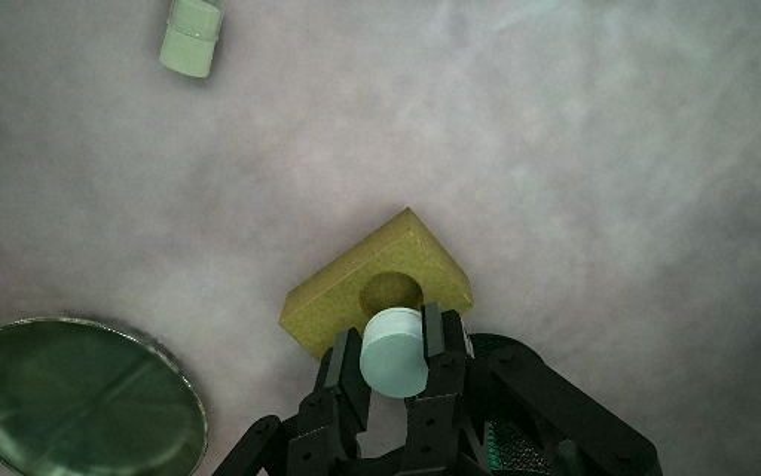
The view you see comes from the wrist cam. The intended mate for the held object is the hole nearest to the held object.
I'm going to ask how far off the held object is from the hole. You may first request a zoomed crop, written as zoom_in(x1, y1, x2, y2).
zoom_in(300, 200, 510, 410)
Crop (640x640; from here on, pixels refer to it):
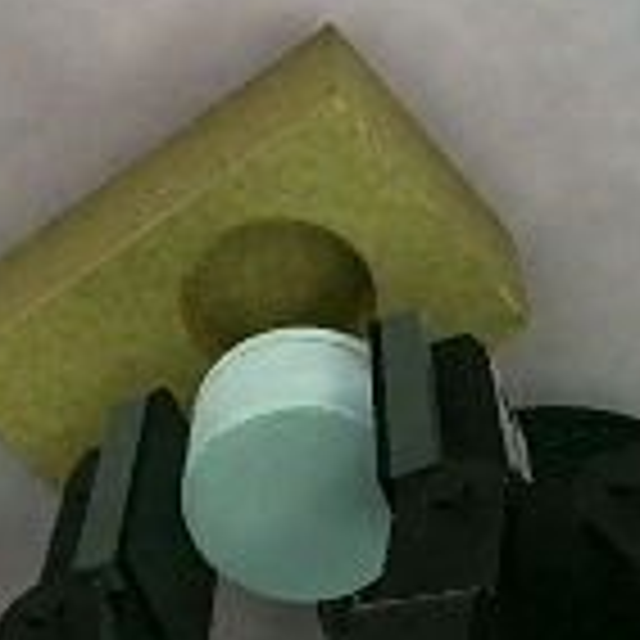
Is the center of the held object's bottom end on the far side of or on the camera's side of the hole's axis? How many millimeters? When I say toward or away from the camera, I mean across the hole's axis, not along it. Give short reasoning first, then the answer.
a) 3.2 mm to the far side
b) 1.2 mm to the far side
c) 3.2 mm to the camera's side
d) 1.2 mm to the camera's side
Leading end at [304, 426], hole at [277, 303]
Gap along the axis ≈ 35.3 mm
Pushed straight in, it lands at [303, 285]
Its miss has a component of 17.9 px towards the camera
Scale that way ≈ 5.54 px/mm
Offset = 17.9 / 5.54 = 3.2 mm
Answer: c
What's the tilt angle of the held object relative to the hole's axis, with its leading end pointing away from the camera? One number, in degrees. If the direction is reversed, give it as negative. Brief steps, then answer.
If it were straight, the held object would be seen about 37° from end-on
It's seen about 30° from end-on
Its back end leans 37 - 30 = 7° towards the camera, so its leading end points away from the camera
Answer: 7
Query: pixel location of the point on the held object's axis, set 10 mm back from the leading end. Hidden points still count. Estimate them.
[301, 466]
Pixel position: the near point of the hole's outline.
[277, 217]
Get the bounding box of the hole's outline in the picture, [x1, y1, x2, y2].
[178, 217, 376, 384]
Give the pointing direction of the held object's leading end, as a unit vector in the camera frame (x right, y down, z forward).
[0.07, -0.33, 0.94]
